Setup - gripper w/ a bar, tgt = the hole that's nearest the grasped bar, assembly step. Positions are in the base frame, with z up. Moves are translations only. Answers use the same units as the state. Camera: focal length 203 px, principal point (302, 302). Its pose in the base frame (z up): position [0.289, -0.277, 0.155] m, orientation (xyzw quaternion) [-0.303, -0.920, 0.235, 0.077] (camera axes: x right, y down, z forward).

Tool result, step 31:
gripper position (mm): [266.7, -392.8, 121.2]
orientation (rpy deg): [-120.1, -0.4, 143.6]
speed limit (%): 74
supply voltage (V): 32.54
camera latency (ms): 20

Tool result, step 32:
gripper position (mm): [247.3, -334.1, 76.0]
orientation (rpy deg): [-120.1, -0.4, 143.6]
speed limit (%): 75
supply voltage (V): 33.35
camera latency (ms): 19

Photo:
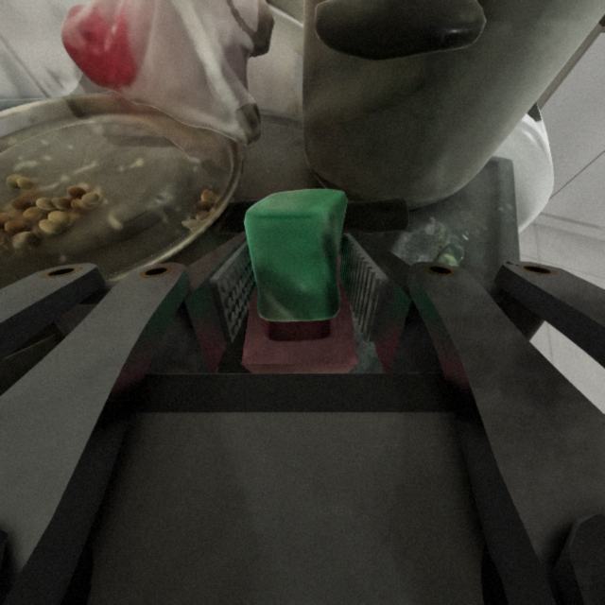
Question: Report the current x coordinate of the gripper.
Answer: 247.3

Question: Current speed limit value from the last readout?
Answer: 75%

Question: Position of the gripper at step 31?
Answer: [266.7, -392.8, 121.2]

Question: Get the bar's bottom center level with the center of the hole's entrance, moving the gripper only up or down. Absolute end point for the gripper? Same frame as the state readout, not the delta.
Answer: [247.3, -334.1, 57.4]

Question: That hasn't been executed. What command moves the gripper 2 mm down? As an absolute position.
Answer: [247.3, -334.1, 74.0]
